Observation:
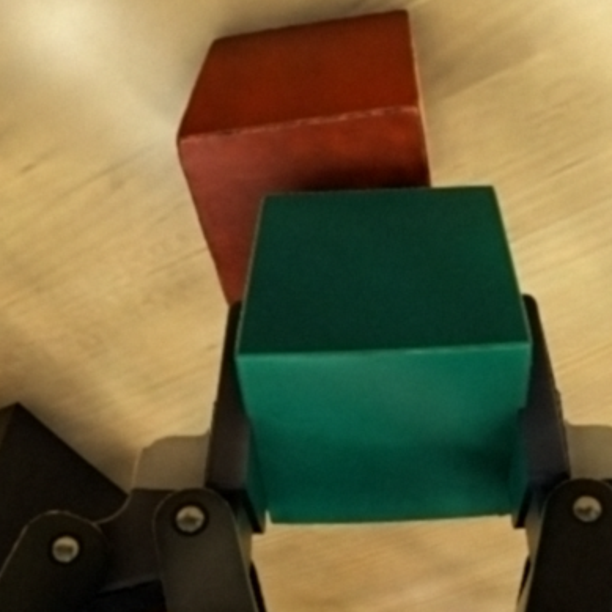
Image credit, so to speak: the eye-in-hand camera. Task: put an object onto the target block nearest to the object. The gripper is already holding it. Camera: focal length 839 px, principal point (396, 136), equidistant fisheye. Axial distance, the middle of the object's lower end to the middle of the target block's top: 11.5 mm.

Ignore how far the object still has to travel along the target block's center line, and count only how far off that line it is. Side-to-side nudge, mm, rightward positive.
-14 mm
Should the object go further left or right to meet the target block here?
left
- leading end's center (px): (384, 281)
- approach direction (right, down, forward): [-0.02, -0.51, 0.86]
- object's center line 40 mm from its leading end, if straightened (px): (387, 434)
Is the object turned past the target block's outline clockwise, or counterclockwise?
clockwise
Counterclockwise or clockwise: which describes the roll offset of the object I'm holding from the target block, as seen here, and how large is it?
Clockwise, 6°.
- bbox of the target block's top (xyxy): [169, 104, 448, 322]
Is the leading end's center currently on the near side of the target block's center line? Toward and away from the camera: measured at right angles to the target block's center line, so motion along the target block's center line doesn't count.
no
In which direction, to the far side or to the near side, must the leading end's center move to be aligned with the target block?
near side
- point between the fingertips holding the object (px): (384, 321)
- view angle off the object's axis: 39°
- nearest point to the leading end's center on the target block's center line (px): (313, 259)
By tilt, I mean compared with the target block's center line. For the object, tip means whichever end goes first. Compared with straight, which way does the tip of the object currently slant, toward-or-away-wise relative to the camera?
Away from the camera
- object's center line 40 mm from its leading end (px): (388, 430)
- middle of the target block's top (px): (316, 224)
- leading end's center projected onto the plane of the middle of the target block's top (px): (383, 246)
